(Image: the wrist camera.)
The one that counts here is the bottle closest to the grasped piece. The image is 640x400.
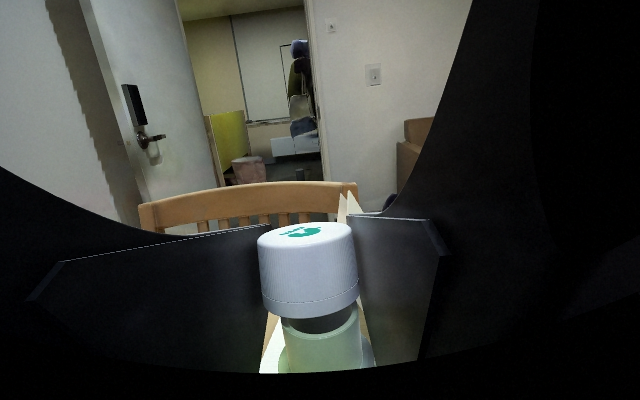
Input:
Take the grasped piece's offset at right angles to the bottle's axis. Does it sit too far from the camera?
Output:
Yes.
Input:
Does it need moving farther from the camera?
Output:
No.
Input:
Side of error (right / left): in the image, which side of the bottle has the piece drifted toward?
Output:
Left
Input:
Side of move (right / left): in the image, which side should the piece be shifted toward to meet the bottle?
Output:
Right
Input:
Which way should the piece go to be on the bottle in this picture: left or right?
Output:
right
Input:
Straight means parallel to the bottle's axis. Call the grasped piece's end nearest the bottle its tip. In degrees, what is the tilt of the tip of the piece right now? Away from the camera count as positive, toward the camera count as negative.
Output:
-11°
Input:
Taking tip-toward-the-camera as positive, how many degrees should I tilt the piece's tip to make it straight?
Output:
-11 degrees
